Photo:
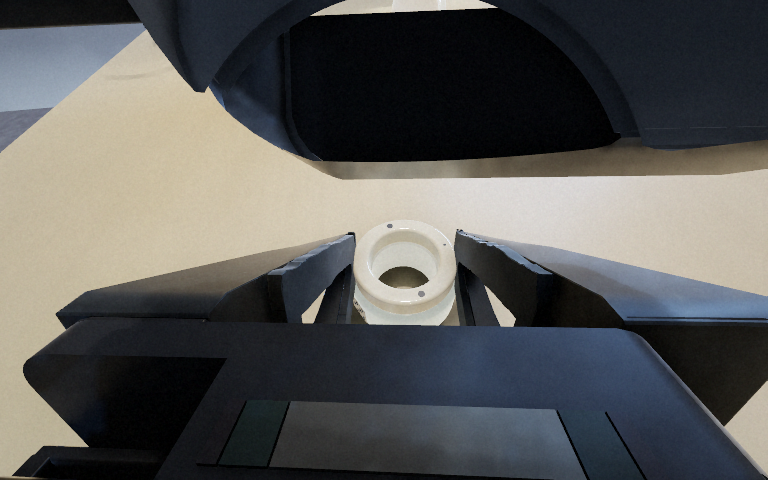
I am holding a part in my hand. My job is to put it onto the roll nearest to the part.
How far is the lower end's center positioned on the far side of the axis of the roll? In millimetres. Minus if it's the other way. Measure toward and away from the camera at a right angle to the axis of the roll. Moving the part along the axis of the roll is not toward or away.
-1.8
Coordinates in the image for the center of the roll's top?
(404, 269)
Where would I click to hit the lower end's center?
(404, 269)
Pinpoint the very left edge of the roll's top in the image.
(350, 267)
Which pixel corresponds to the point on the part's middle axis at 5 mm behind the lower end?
(404, 261)
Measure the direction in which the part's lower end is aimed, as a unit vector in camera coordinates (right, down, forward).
[0.05, 0.63, 0.78]
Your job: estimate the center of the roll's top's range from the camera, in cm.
12.1 cm
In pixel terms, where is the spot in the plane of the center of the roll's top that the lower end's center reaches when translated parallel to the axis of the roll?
(404, 273)
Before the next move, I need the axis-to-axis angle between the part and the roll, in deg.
0.6
